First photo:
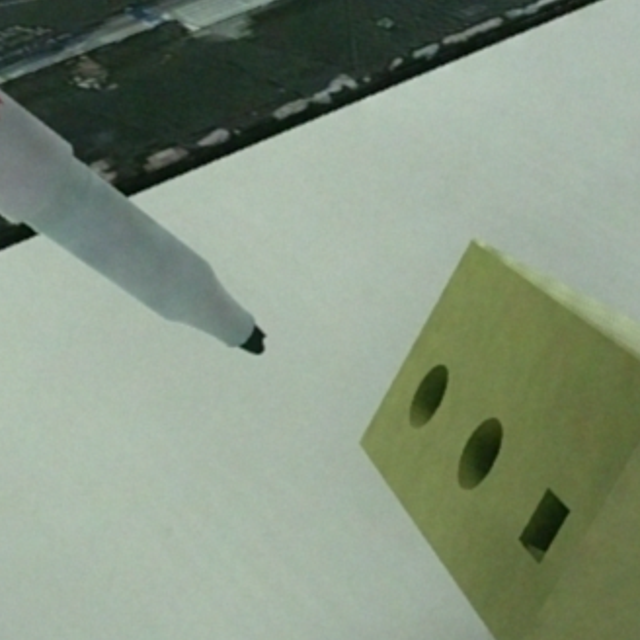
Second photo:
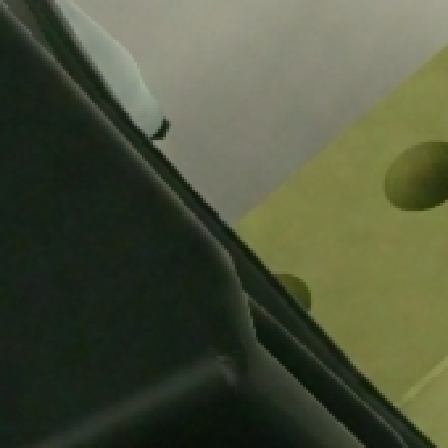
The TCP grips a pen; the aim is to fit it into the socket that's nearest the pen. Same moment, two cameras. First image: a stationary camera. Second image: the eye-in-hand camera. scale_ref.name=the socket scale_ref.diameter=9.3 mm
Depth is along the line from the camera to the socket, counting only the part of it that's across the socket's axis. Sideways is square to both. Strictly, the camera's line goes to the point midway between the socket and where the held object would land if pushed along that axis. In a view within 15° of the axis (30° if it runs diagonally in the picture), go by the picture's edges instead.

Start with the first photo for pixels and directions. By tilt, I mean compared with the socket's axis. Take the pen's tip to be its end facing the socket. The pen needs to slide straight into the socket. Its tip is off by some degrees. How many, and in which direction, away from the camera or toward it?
14.3 degrees, away from the camera.

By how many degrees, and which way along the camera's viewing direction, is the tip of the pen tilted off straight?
14.3° away from the camera

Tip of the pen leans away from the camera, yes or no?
Yes

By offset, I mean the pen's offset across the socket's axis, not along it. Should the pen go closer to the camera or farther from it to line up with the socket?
Closer

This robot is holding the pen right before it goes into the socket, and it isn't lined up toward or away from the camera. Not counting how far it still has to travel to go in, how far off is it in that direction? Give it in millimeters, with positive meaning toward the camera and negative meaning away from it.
-1 mm

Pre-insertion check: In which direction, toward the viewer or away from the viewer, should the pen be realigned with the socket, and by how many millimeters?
Toward the viewer, 1 mm

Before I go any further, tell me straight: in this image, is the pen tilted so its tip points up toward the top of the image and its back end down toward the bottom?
No
